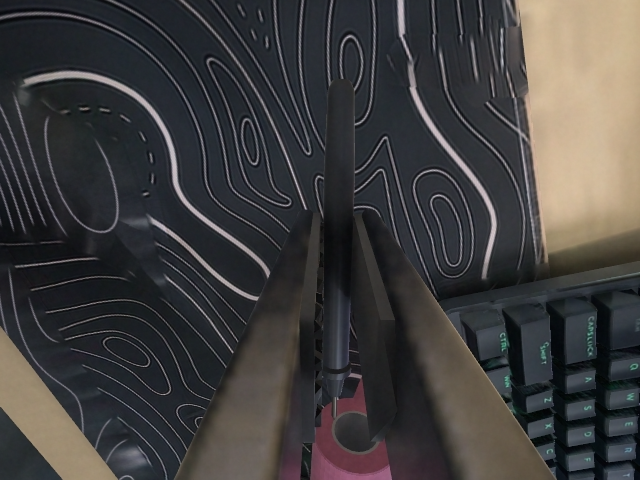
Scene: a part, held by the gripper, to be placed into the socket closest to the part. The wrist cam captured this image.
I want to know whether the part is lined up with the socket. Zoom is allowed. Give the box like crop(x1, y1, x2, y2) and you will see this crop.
crop(190, 250, 420, 480)
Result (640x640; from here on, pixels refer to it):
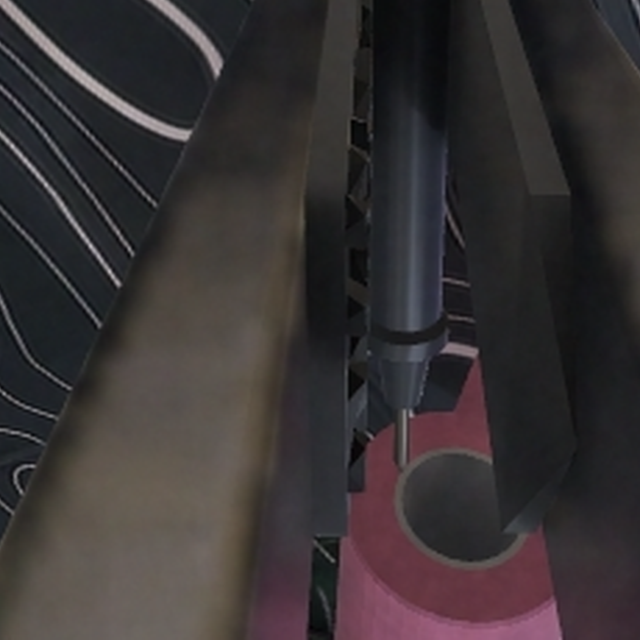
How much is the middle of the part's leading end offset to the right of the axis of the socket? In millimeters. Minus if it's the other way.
-8
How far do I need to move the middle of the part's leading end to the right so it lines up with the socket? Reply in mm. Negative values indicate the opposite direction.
8
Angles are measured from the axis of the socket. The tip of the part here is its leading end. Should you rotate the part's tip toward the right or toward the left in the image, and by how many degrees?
Toward the left, 4°
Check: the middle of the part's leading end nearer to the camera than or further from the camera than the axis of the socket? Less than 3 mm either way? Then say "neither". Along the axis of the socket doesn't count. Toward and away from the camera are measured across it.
nearer
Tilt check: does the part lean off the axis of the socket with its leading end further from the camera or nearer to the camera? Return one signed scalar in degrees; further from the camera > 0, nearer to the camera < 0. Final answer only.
-7
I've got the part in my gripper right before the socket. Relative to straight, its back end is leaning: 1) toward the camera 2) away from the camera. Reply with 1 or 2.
2
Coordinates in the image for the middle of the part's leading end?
(400, 474)
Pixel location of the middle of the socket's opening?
(461, 504)
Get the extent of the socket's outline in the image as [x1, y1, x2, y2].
[401, 453, 522, 561]
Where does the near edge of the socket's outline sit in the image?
(457, 560)
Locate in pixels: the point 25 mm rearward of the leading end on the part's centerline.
(404, 276)
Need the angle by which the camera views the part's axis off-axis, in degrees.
49°
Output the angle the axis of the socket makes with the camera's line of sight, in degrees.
41°
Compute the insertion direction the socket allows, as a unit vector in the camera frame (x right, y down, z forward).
[-0.05, 0.94, 0.33]
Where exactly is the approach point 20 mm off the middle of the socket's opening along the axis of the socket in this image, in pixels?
(477, 380)
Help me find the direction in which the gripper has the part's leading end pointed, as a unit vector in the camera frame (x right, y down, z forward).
[-0.01, 0.98, 0.21]
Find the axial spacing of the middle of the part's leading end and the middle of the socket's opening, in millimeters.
13 mm
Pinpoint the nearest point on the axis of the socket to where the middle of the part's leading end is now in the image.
(471, 423)
